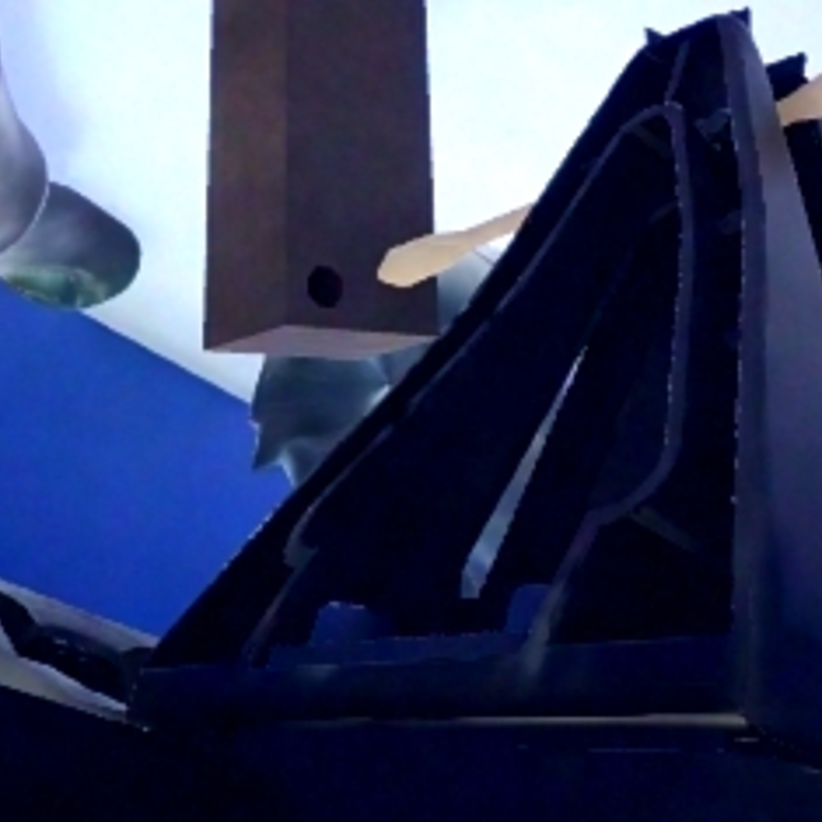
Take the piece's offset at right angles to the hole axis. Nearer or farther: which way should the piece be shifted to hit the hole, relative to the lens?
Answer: Farther

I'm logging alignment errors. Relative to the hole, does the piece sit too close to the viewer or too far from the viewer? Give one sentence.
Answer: It sits too close to the viewer.

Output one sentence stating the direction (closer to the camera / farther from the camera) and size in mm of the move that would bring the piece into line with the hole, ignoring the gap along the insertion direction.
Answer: Move it 2 mm farther from the camera.

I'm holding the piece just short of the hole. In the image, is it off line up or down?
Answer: down

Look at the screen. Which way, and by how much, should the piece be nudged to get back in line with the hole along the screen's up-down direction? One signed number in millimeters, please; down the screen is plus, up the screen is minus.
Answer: -1 mm

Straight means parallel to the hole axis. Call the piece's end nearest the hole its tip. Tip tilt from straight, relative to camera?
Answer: 2.2° toward the camera.

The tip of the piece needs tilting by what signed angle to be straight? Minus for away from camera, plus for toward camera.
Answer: -2.2°

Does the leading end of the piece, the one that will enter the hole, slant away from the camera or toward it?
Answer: toward

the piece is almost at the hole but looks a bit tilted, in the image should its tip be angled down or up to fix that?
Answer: its tip should be angled up.
